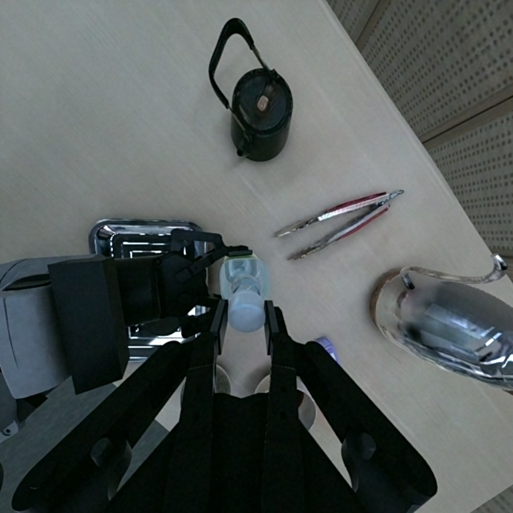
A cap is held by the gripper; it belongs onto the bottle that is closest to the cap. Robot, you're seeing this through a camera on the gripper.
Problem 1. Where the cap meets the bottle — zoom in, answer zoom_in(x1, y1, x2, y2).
zoom_in(200, 230, 300, 330)
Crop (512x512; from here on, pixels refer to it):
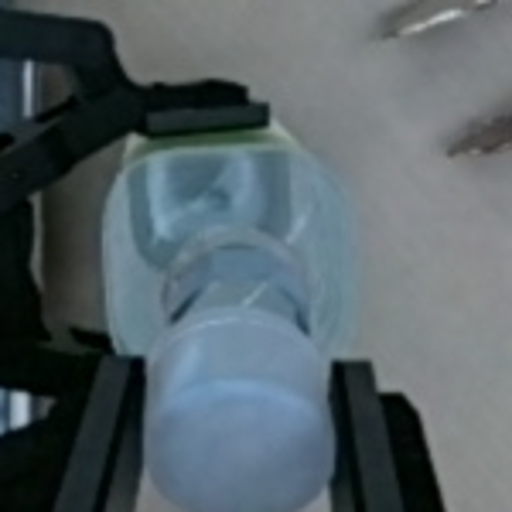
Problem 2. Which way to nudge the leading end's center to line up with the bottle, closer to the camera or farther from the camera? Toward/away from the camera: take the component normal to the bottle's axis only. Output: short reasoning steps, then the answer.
Leading end at [234, 376], bottle at [240, 339]
Gap along the axis ≈ 5.7 mm
Pushed straight on, it lands at [235, 363]
Its miss has a component of 23.9 px farther from the camera
Scale that way ≈ 5.05 px/mm
Offset = 23.9 / 5.05 = 4.7 mm
Final answer: closer
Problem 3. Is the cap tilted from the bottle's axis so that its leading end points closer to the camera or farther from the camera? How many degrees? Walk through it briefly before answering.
If it were straight, the cap would be seen about 24° from end-on
It's seen about 41° from end-on
Its back end leans 41 - 24 = 17° farther from the camera, so its leading end points closer to the camera
Final answer: closer, 17 deg
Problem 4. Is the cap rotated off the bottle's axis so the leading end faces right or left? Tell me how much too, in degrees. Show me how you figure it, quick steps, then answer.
Leading end at [234, 376]
20 mm back along its center line: [230, 462]
If it were straight, that would be at [232, 430]
The difference has a component of 1.6 px left
At about 6.29 px/mm, that's 1.6 / 6.29 = 0.3 mm
Its back end leans asin(0.3 / 20) = 1° that way, so its leading end points right
Final answer: right, 1 deg
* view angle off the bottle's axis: 22 deg
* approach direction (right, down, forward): [-0.05, -0.14, 0.99]
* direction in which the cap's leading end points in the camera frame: [-0.02, -0.43, 0.90]
